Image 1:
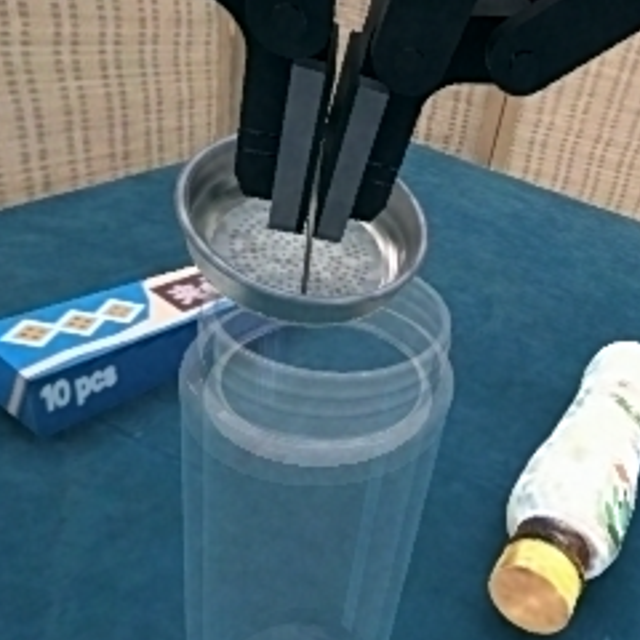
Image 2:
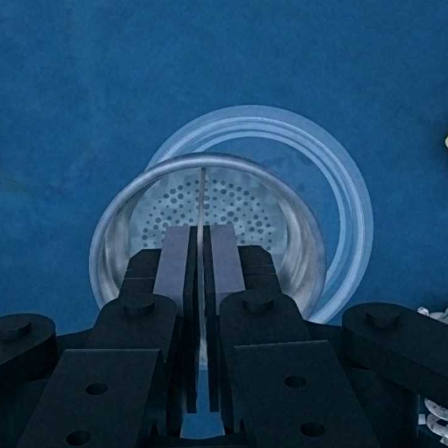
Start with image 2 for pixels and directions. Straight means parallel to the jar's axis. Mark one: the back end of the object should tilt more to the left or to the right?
left

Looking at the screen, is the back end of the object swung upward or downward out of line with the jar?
downward

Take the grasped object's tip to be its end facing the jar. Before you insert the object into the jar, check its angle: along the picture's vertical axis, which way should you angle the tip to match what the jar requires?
Down

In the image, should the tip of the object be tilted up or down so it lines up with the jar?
down

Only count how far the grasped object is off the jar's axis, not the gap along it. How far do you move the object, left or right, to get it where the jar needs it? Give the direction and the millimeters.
8.7 mm right
